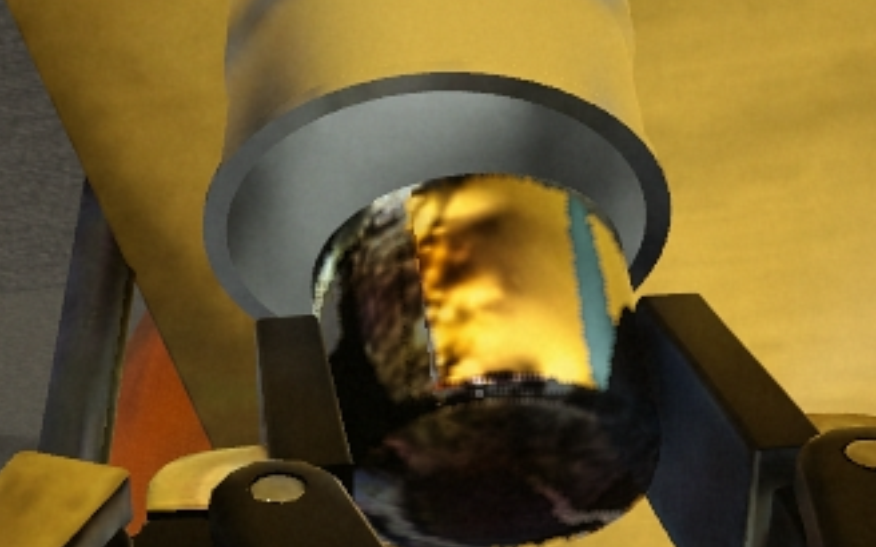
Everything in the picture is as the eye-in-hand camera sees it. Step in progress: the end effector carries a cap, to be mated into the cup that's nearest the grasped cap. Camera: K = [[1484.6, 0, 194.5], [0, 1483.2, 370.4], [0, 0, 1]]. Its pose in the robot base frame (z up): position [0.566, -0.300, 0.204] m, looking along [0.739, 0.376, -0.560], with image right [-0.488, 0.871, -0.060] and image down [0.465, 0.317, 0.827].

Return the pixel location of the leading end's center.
(464,272)
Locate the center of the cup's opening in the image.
(431,232)
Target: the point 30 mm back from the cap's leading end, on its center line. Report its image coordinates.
(491,482)
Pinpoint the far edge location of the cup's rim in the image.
(438,350)
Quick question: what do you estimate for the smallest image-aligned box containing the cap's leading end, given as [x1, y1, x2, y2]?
[310, 166, 621, 362]
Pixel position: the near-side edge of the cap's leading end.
(460,167)
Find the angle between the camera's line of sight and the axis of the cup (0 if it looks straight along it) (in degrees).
51 degrees
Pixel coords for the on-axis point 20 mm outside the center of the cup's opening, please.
(436,363)
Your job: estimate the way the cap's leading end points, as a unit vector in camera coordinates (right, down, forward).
[0.00, -0.81, 0.58]
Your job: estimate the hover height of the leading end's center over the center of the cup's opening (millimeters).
7.2 mm
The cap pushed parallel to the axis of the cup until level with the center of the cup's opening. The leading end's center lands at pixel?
(462,227)
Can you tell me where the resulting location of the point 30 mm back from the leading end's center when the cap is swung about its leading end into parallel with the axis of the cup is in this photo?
(475,485)
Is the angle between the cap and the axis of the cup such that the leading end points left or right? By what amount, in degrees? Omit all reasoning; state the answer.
left, 3 degrees
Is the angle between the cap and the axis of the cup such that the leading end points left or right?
left
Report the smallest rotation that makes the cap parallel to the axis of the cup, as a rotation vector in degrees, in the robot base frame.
[2, 3, 0]
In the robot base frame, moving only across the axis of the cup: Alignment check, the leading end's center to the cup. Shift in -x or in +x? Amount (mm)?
+x, 3.0 mm
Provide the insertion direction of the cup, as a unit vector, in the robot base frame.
[0.00, 0.00, -1.00]
